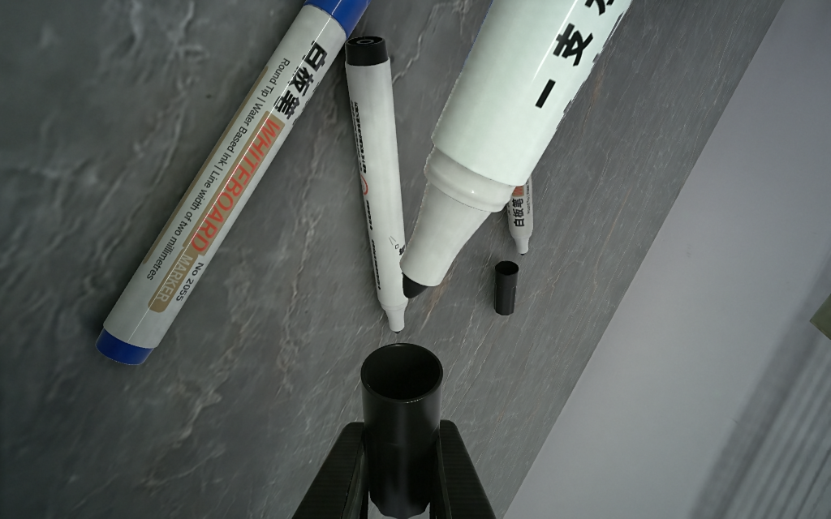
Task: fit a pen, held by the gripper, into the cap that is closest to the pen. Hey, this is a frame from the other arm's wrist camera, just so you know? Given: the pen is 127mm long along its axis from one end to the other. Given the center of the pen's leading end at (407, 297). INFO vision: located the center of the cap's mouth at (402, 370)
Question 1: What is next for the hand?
Swing the pen's tail end 22.6° left, pivoting on its leading end. Then guide it straight in.
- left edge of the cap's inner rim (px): (365, 370)
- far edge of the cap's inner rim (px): (402, 345)
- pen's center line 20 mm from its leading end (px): (465, 184)
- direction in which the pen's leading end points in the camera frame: [-0.40, 0.79, 0.46]
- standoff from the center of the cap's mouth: 15.3 mm
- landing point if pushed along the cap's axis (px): (406, 369)
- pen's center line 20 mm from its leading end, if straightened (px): (408, 173)
